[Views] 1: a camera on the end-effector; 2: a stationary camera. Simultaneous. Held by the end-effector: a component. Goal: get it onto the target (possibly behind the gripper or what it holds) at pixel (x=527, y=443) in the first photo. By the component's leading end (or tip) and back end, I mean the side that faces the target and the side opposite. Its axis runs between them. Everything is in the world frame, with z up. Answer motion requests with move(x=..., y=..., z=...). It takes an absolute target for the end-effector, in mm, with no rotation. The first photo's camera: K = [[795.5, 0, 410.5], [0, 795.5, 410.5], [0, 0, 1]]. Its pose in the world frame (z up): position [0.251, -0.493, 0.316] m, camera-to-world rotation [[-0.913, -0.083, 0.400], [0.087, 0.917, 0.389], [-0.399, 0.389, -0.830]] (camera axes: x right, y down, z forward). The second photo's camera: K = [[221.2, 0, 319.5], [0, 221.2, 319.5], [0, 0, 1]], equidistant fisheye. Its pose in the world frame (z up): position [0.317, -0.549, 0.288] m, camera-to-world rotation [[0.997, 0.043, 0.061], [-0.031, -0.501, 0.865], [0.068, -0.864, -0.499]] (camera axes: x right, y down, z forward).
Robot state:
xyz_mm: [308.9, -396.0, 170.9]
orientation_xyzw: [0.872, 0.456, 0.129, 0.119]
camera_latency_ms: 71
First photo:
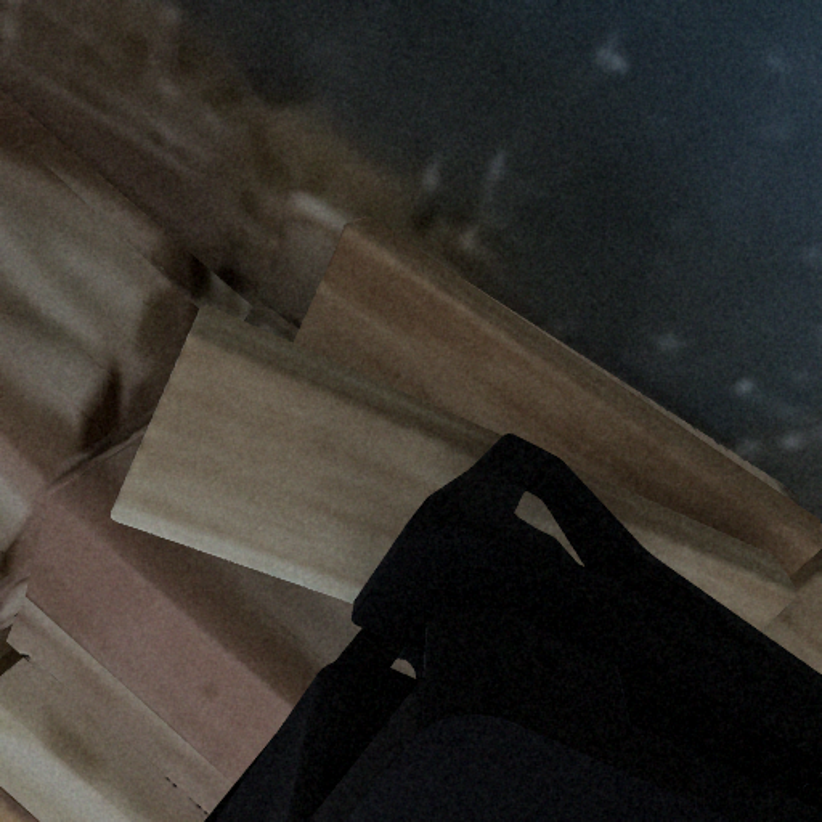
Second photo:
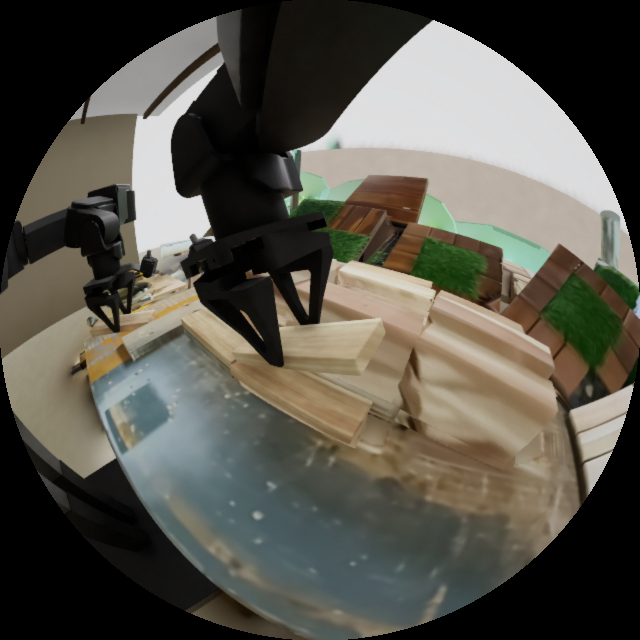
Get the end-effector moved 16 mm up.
move(x=308.9, y=-396.0, z=186.9)

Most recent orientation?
[0.872, 0.456, 0.129, 0.119]
